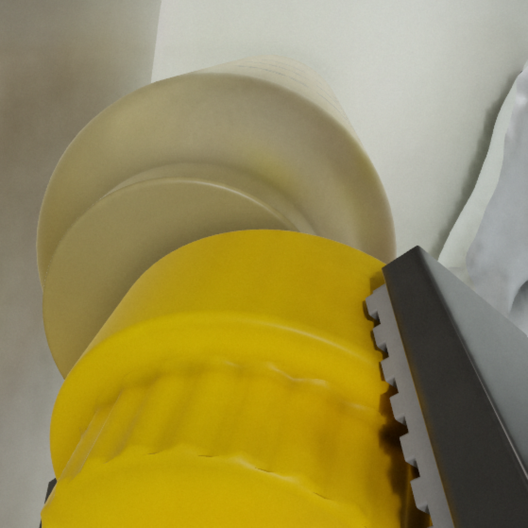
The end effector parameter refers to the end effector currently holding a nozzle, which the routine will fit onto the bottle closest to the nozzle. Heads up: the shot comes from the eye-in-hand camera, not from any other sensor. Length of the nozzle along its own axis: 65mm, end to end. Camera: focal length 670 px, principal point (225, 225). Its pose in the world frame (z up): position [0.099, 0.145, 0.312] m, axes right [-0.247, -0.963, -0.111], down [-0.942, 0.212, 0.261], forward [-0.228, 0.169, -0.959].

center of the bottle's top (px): (184, 324)
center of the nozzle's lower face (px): (282, 391)
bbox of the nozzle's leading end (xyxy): [113, 227, 476, 524]
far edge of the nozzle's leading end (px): (251, 511)
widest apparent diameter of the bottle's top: 299 px
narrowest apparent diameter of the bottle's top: 273 px
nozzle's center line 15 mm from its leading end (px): (260, 469)
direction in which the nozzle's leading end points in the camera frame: [0.26, -0.44, 0.86]
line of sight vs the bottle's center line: 26 degrees
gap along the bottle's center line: 1.33 cm
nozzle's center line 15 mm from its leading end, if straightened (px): (278, 451)
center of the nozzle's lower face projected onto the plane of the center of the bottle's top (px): (284, 351)
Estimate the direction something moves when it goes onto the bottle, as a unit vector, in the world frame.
[0.00, 0.00, -1.00]
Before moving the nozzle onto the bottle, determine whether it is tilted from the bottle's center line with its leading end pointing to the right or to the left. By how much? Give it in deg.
right, 6 degrees
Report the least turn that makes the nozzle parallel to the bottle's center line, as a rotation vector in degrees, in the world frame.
[11, 9, 0]
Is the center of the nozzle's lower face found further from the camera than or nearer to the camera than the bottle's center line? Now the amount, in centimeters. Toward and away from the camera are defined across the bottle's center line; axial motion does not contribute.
further, 0.05 cm
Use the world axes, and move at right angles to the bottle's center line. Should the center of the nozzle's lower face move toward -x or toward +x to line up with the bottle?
+x
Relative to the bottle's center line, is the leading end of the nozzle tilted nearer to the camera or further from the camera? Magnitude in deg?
nearer, 13 degrees
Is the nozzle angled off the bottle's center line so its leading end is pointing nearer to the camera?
yes
